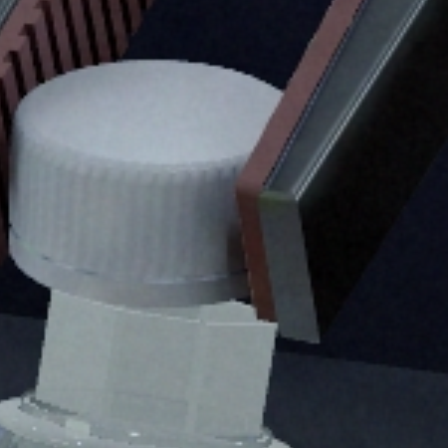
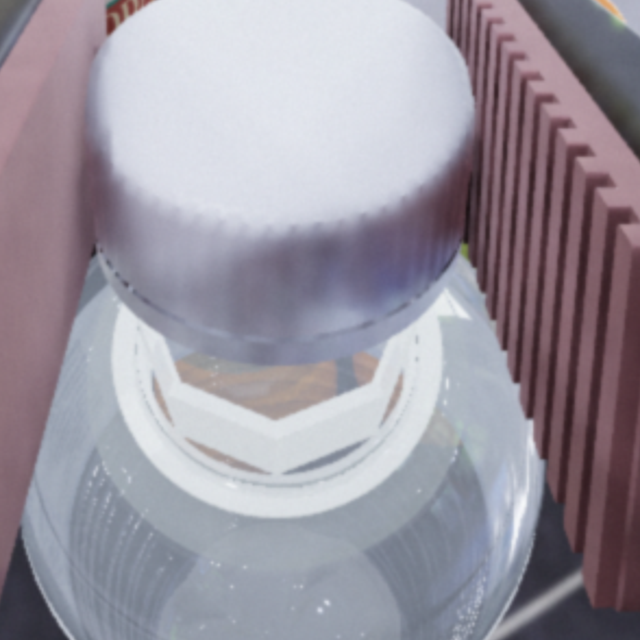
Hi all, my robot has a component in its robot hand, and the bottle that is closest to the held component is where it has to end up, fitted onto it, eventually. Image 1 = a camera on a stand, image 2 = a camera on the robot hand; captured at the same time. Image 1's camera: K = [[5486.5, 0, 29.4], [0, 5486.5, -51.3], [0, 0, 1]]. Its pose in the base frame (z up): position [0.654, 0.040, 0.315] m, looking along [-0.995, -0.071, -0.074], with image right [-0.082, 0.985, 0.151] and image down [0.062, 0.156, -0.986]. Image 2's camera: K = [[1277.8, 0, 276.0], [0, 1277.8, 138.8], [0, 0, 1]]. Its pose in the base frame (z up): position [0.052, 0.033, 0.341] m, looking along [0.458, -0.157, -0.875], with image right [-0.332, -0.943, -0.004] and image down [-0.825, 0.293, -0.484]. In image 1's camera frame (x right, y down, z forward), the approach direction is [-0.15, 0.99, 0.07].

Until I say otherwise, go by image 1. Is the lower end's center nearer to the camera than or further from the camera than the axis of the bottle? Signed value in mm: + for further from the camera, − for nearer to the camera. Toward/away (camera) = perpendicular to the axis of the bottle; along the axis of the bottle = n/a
-3.9

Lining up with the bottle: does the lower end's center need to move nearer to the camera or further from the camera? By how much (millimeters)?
further, 3.9 mm

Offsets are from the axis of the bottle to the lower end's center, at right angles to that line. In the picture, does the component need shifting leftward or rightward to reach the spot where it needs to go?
It needs shifting rightward.

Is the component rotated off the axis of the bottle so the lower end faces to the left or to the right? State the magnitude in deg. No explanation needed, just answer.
right, 7°

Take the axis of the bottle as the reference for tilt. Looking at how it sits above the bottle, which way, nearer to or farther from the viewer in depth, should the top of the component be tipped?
Away from the viewer

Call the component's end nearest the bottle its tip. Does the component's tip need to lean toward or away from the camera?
It needs to lean toward the camera.
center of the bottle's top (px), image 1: (164, 302)
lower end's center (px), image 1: (156, 246)
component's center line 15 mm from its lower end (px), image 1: (159, 111)
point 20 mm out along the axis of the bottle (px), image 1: (194, 111)
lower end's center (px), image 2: (278, 218)
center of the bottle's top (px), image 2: (276, 293)
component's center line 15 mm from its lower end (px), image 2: (279, 79)
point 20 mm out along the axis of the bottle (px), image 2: (275, 187)
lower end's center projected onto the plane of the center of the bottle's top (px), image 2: (278, 247)
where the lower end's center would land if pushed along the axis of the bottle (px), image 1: (147, 304)
